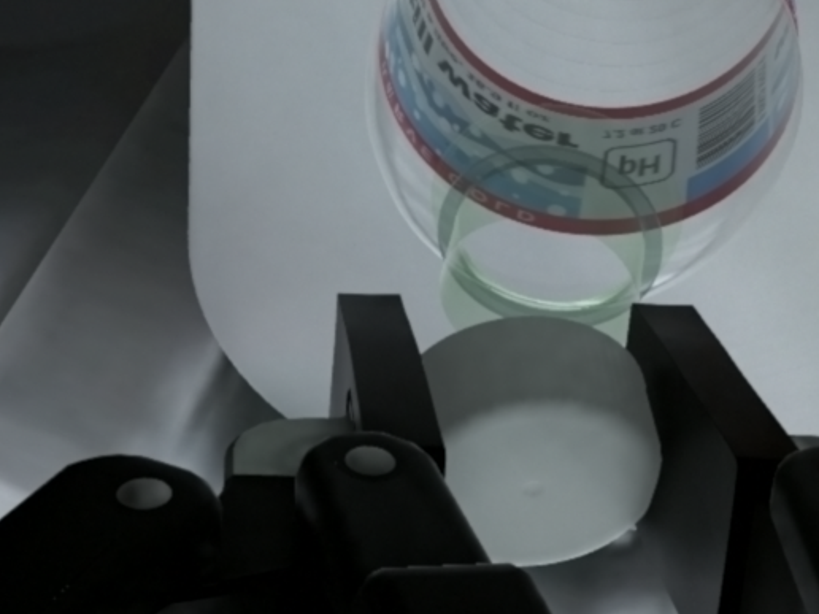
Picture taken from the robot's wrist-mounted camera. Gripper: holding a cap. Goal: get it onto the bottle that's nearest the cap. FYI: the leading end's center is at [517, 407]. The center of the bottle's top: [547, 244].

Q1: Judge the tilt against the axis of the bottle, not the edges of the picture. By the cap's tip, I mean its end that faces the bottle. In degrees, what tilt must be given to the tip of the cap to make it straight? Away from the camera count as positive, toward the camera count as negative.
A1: +3°

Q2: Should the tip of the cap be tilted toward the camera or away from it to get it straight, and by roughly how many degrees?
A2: Away from the camera, 3°

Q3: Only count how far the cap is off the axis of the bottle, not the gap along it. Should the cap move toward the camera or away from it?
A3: away

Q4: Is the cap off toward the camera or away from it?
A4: toward

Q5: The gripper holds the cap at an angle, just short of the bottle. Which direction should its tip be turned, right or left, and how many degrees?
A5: Right, 16 degrees

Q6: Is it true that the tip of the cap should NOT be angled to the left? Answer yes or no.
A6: yes
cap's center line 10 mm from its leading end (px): [531, 480]
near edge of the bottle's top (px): [565, 152]
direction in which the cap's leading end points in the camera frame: [-0.02, -0.60, 0.80]
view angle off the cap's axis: 48°
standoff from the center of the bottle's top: 33 mm
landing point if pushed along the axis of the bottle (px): [552, 229]
